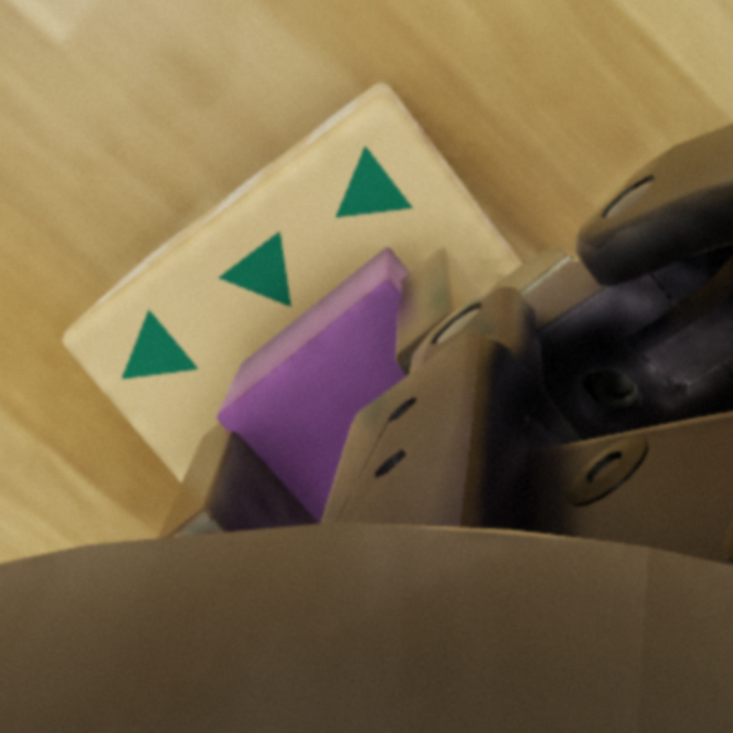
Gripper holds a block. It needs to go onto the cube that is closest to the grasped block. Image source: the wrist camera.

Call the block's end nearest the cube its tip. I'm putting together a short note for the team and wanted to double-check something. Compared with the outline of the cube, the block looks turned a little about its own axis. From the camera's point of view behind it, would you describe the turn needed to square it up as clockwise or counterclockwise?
Clockwise

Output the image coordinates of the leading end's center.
(375, 378)

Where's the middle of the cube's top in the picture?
(346, 376)

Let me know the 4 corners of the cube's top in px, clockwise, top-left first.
(55, 340), (384, 90), (624, 410), (311, 640)

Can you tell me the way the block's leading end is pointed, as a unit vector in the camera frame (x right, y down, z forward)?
[-0.07, -0.20, 0.98]

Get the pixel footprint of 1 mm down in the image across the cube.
7.3

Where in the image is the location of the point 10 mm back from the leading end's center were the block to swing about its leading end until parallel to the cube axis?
(375, 398)

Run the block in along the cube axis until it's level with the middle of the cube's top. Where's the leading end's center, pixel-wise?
(375, 376)
